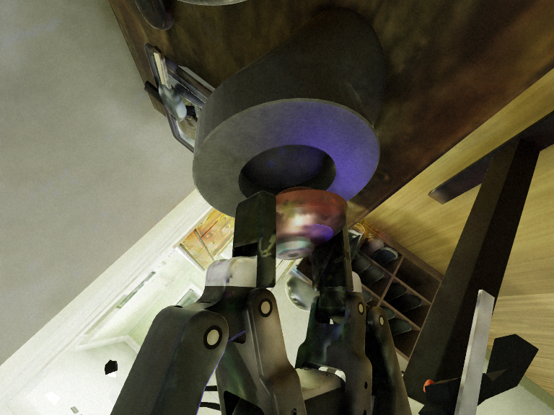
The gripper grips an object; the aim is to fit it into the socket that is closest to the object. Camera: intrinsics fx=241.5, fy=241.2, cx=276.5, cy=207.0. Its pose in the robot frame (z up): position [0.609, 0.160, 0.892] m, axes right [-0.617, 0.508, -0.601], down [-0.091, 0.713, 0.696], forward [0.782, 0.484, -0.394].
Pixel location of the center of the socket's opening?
(287, 181)

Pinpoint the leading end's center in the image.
(296, 198)

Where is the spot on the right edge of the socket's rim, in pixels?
(336, 172)

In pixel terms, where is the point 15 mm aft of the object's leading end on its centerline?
(300, 224)

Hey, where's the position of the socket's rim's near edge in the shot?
(280, 145)

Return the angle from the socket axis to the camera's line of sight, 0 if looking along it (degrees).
53°

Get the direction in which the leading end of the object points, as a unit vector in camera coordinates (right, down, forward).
[-0.09, -0.85, 0.52]

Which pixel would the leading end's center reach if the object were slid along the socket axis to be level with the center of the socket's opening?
(293, 183)

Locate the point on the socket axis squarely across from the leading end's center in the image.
(290, 197)

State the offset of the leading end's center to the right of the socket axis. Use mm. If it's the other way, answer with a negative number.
3

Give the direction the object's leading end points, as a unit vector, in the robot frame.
[0.54, -0.40, -0.74]

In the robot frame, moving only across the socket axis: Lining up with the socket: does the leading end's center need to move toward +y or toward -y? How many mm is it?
-y, 3 mm

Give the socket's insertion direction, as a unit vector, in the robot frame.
[0.55, -0.40, -0.73]

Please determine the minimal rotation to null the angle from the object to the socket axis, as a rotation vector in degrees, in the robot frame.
[0, -1, 0]

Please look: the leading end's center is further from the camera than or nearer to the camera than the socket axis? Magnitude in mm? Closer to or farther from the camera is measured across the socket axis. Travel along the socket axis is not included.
further, 3 mm

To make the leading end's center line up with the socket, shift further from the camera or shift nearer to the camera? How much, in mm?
nearer, 3 mm

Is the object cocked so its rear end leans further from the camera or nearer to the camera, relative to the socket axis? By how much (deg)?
0°
